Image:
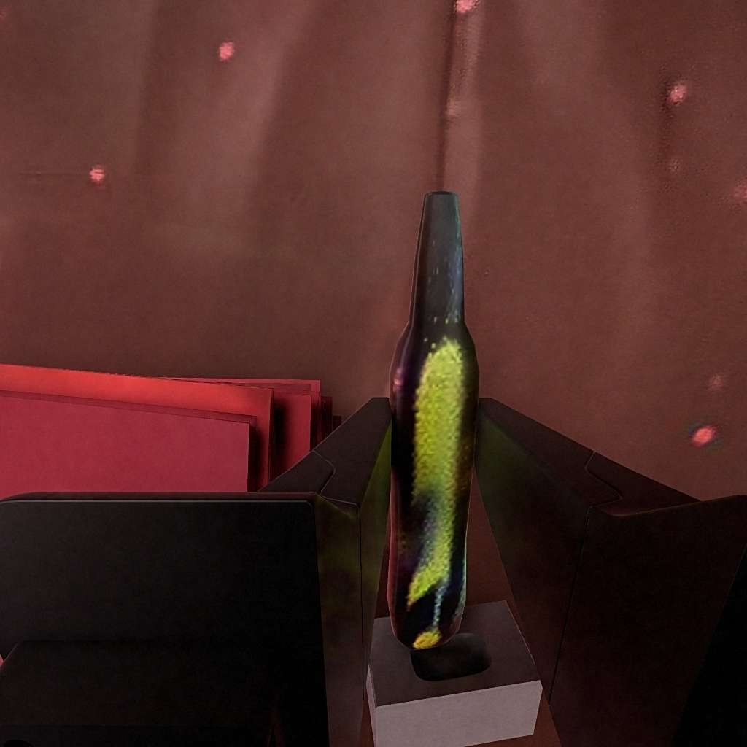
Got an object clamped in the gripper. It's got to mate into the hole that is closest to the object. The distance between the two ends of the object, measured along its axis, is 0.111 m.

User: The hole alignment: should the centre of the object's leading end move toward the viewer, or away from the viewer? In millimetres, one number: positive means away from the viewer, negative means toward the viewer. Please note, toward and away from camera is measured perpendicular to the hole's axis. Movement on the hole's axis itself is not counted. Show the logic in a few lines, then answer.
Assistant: Leading end at [424, 641], hole at [450, 655]
Gap along the axis ≈ 3.7 mm
Pushed straight in, it lands at [423, 651]
Its miss has a component of 0.7 px away from the viewer
Scale that way ≈ 3.49 px/mm
Offset = 0.7 / 3.49 = 0.2 mm
Answer: -0.2
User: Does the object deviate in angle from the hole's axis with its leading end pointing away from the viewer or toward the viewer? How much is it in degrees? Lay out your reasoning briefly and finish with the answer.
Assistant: If it were straight, the object would be seen about 37° from end-on
It's seen about 41° from end-on
Its back end leans 41 - 37 = 4° away from the viewer, so its leading end points toward the viewer
Answer: 4° toward
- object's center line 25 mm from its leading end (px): [427, 566]
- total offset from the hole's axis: 7.1 mm
